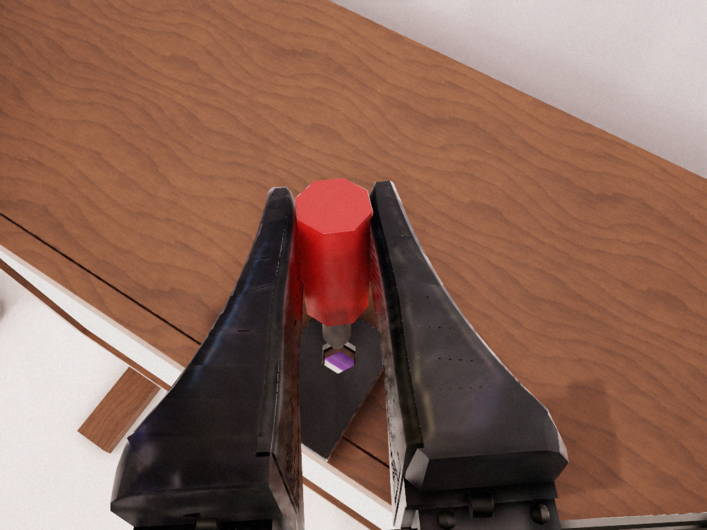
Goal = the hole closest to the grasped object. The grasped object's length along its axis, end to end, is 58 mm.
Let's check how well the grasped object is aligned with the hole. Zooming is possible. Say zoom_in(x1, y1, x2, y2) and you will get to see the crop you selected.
zoom_in(310, 270, 440, 400)
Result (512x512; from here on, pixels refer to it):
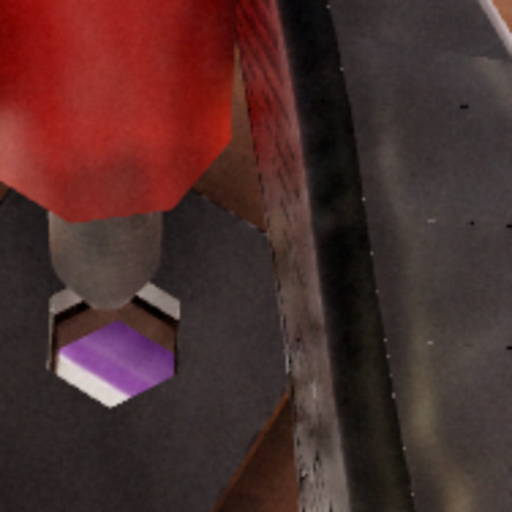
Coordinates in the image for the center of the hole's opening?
(114, 334)
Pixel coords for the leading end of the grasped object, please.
(107, 287)
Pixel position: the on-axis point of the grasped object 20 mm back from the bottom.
(103, 135)
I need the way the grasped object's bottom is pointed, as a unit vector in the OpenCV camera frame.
[-0.01, 0.62, 0.79]
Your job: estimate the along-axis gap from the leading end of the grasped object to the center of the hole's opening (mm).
2.0 mm
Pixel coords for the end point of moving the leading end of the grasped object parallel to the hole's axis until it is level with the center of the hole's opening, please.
(107, 295)
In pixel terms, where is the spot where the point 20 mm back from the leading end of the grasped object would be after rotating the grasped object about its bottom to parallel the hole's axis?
(105, 197)
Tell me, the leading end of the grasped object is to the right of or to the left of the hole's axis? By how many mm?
Left, 0.5 mm
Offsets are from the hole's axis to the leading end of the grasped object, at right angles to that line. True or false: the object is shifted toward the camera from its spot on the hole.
False
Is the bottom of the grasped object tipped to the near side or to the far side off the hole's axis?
Near side
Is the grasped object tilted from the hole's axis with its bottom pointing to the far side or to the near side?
Near side
